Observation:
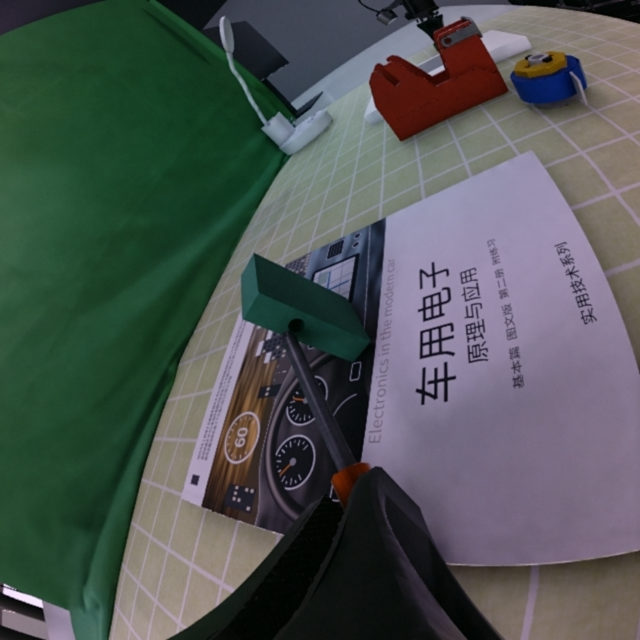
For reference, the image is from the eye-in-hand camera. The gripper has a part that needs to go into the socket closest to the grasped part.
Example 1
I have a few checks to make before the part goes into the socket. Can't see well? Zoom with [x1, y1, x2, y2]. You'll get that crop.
[220, 300, 320, 400]
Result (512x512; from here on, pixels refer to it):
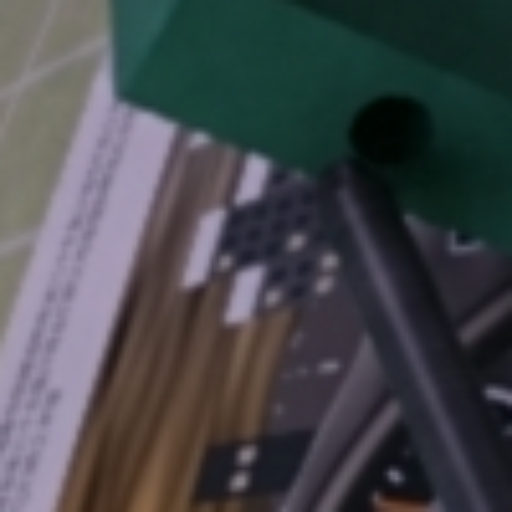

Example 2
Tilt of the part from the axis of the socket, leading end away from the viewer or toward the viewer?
Toward

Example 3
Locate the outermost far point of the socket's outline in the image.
(400, 164)

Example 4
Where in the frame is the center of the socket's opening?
(392, 131)

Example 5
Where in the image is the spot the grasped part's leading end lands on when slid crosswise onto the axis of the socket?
(396, 146)

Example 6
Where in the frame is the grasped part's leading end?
(342, 175)

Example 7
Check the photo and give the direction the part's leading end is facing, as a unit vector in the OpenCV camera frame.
[-0.37, -0.67, 0.65]

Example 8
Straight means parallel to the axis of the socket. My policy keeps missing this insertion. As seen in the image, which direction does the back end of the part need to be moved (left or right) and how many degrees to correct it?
Left, 8 degrees

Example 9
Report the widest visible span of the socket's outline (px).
86 px

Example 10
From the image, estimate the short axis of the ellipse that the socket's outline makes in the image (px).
69 px

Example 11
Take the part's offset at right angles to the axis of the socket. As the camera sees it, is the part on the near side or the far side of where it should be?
the far side

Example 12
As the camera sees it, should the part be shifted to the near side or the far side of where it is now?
the near side

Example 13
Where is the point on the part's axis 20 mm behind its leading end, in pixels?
(429, 372)

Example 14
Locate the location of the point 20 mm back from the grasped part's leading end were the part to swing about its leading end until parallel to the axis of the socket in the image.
(383, 347)
